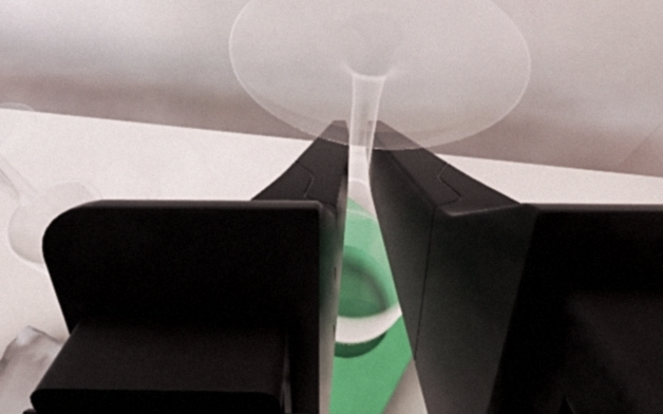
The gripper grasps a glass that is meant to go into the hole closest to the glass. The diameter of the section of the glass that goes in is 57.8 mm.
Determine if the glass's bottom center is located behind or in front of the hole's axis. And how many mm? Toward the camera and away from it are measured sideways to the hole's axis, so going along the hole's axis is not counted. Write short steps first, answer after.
Bottom at (345, 270), hole at (343, 295)
Gap along the axis ≈ 66.5 mm
Pushed straight in, it lands at (340, 313)
Its miss has a component of 18.6 px toward the viewer
Scale that way ≈ 1.94 px/mm
Offset = 18.6 / 1.94 = 9.6 mm
=> 9.6 mm in front
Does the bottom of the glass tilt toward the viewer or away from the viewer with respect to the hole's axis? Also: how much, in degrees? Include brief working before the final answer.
If it were straight, the glass would be seen about 20° from end-on
It's seen about 19° from end-on
Its upper end leans 20 - 19 = 1° toward the viewer, so its bottom points away from the viewer
=> 1 deg away
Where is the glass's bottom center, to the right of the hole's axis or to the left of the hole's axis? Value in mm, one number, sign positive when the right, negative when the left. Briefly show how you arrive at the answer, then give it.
Bottom at (345, 270), hole at (343, 295)
Gap along the axis ≈ 66.5 mm
Pushed straight in, it lands at (340, 313)
Its miss has a component of 1.1 px to the left
Scale that way ≈ 1.74 px/mm
Offset = 1.1 / 1.74 = 0.6 mm
=> -0.6
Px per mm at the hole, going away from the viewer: 1.9
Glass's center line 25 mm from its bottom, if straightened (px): (348, 246)
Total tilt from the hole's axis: 1 deg
